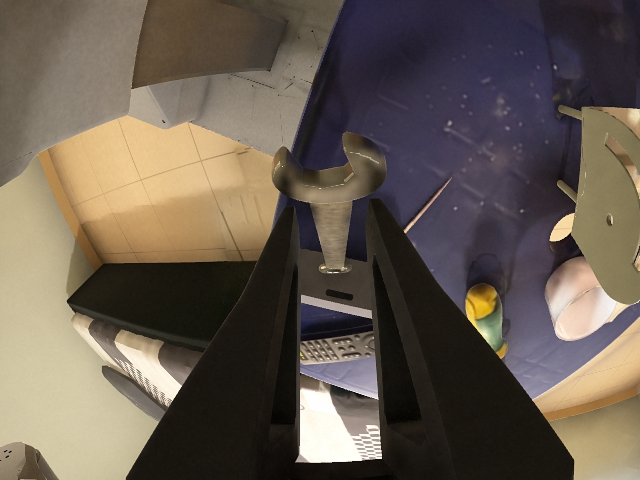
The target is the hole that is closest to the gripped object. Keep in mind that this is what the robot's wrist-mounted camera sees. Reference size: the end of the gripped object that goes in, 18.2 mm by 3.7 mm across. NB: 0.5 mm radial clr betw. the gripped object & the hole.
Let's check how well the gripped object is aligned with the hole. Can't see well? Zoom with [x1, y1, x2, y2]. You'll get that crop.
[240, 170, 410, 340]
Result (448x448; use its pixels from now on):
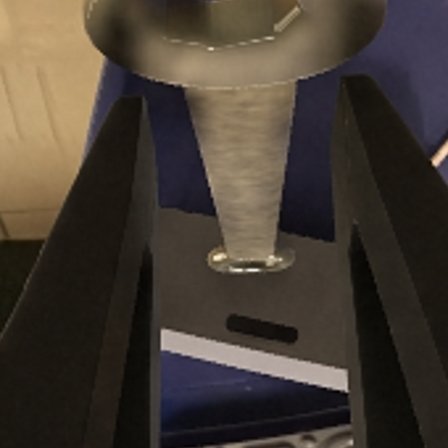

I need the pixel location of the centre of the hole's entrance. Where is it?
(261, 329)

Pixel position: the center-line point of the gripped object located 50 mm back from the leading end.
(248, 212)

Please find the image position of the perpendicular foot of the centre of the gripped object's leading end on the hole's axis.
(261, 285)

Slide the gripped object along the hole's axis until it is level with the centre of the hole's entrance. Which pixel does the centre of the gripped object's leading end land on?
(253, 311)

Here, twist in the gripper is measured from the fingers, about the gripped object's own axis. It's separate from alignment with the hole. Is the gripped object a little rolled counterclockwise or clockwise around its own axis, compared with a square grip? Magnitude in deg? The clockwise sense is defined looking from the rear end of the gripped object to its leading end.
0°

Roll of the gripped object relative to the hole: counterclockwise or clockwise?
Counterclockwise

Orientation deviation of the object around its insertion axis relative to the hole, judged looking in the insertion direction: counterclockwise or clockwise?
counterclockwise

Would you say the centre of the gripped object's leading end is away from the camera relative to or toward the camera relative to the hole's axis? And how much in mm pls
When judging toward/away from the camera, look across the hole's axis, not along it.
Away, 4.8 mm

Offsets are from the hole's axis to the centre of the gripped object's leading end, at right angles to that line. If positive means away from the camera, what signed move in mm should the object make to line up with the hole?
-4.8 mm

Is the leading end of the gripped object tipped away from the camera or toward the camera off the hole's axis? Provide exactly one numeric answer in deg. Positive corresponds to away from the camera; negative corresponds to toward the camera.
+14
